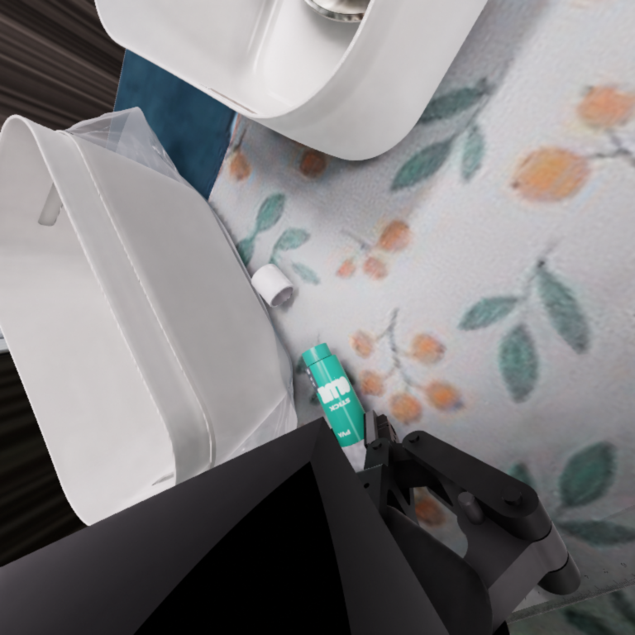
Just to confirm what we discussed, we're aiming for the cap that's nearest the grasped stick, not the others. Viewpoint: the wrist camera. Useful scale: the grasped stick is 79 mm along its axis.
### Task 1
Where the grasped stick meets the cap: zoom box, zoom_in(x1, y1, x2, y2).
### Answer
zoom_in(220, 240, 420, 440)
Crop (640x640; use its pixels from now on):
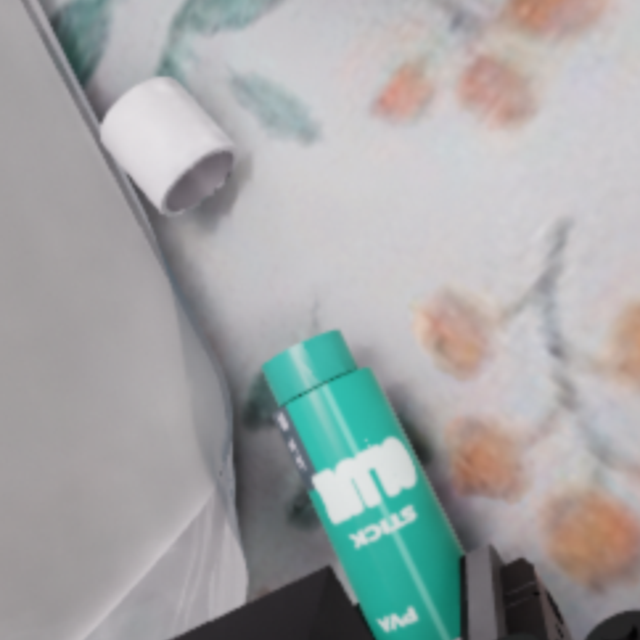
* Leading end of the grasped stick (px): (300,348)
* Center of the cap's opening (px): (200,181)
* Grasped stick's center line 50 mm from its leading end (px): (405,564)
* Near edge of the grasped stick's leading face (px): (295,343)
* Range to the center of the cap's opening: 21.4 cm
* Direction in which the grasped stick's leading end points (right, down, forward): [-0.43, -0.87, 0.24]
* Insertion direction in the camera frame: [-0.65, -0.73, 0.23]
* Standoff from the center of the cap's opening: 48 mm
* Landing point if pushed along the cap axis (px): (168,193)
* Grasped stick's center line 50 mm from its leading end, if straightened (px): (456,530)
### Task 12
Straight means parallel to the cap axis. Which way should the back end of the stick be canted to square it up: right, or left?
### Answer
It should be canted right.
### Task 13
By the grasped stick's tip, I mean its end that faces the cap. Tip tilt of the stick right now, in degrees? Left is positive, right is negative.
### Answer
-15°
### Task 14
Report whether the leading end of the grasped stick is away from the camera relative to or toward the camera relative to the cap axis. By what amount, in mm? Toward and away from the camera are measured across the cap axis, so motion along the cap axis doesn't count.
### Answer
Toward, 7 mm
